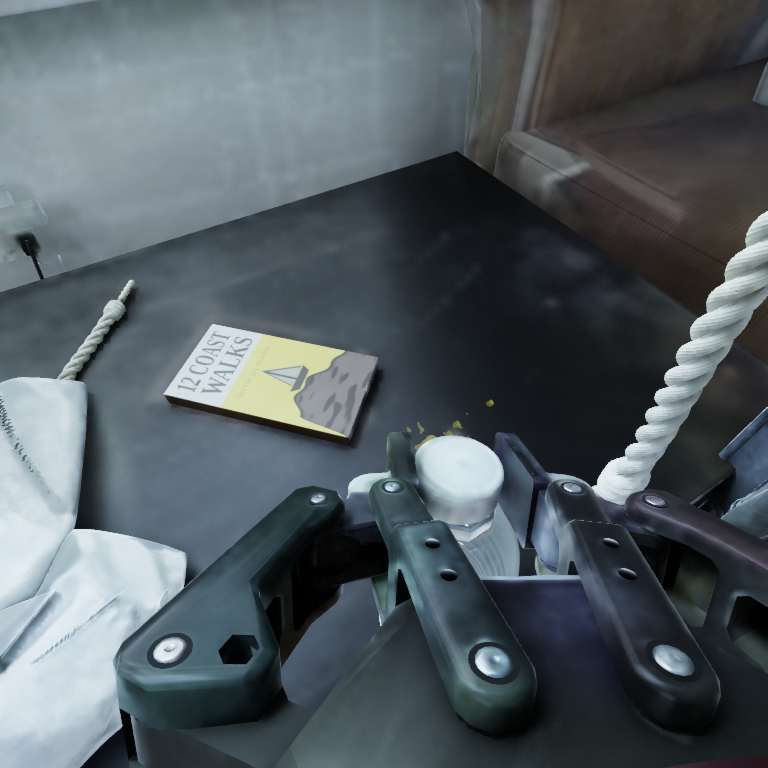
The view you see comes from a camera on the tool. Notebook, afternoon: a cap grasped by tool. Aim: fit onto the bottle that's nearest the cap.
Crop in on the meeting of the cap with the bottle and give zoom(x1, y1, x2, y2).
zoom(360, 400, 530, 570)
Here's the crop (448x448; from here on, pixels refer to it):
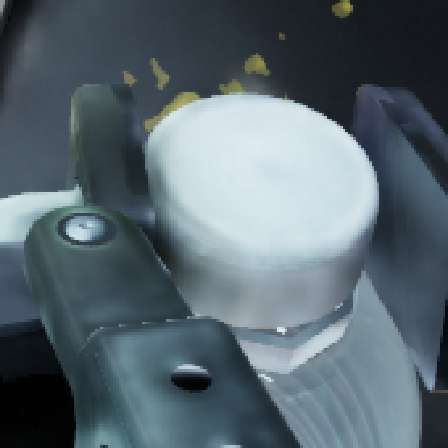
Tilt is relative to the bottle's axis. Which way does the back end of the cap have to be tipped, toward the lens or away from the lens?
Toward the lens
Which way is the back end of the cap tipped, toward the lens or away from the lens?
Away from the lens
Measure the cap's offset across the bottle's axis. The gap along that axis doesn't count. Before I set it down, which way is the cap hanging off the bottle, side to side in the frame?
Left
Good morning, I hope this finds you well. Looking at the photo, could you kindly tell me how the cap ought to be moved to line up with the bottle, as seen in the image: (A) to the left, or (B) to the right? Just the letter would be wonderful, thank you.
B
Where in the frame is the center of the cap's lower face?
(247, 235)
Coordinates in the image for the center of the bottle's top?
(267, 259)
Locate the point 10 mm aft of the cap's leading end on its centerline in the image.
(257, 180)
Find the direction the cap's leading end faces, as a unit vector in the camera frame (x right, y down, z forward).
[-0.03, 0.81, 0.59]
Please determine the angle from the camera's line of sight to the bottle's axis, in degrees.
26.1°
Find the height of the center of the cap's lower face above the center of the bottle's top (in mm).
4 mm
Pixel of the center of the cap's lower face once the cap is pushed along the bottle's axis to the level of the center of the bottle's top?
(244, 249)
